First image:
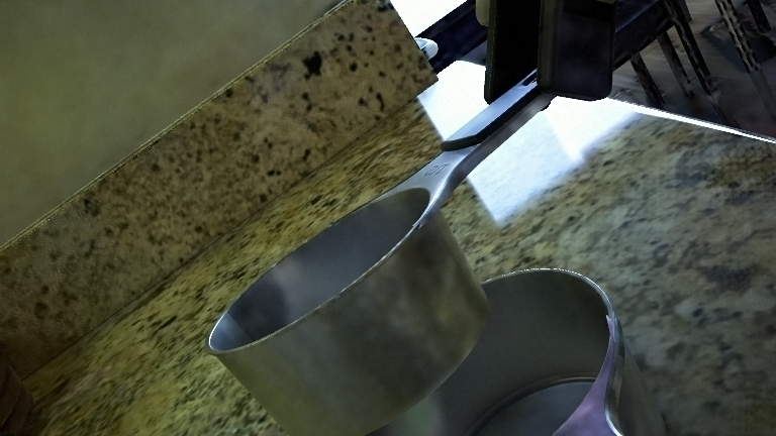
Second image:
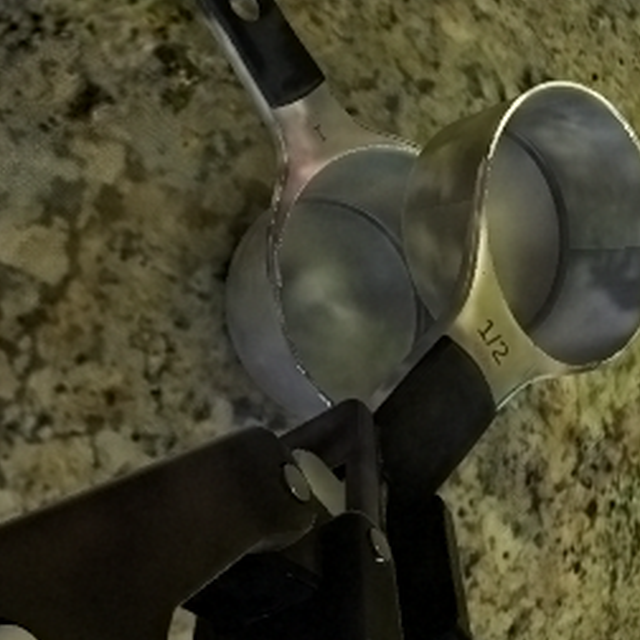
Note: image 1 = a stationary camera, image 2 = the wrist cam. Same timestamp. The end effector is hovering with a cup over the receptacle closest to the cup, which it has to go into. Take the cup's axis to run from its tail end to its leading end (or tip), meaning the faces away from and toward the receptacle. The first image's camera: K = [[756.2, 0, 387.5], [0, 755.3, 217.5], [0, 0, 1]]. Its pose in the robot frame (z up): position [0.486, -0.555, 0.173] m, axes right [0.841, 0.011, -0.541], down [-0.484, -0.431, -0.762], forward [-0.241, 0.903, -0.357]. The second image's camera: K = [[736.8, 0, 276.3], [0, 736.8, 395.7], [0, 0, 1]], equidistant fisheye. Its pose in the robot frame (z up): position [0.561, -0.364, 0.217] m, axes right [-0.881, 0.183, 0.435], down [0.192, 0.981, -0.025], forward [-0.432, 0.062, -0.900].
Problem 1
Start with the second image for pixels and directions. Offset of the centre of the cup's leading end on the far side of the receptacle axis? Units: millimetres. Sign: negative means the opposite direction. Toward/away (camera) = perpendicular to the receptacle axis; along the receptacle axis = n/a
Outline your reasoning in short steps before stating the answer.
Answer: The second image: leading end at [489, 232], receptacle at [409, 286]
The first image: leading end at [389, 364], receptacle at [473, 369]
Let g be the gap along the axis, d the offset away from the second image's camera, and s the offset downward in the second image
s ≈ -8.6 mm
In the second image it looks 25.6 mm out along the axis: 0.61 g + 0.79 d + 0.03 s = 25.6
In the first image it looks 14.3 mm out along the axis: 0.83 g + 0.09 d + 0.55 s = 14.3
Solving: g = 21.1 mm, d = 16.4 mm
=> +16.4
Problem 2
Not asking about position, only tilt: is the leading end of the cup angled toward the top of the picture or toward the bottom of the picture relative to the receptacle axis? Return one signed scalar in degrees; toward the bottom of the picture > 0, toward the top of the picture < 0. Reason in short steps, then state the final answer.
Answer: Leading end at [489, 232]
30 mm back along its center line: [572, 226]
If it were straight, that would be at [568, 209]
The difference has a component of 16.9 px toward the bottom of the picture
At about 4.04 px/mm, that's 16.9 / 4.04 = 4.2 mm
Its tail end leans asin(4.2 / 30) = 8° that way, so its leading end points toward the top of the picture
=> -8
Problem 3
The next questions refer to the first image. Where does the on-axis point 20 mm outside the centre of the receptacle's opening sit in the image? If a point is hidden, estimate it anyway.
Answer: [437, 320]
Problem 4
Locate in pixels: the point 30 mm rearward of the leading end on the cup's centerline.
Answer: [328, 277]
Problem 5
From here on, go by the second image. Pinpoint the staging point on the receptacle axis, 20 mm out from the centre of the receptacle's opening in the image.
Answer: [453, 275]
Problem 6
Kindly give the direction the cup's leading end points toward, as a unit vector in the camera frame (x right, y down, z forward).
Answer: [-0.47, -0.11, 0.88]
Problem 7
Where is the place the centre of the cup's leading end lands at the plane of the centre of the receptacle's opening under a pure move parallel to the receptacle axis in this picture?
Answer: [442, 246]
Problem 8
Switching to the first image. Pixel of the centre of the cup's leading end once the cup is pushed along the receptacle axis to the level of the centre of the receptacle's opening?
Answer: [429, 415]
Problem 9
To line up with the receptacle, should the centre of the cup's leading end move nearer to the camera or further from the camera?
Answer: Further
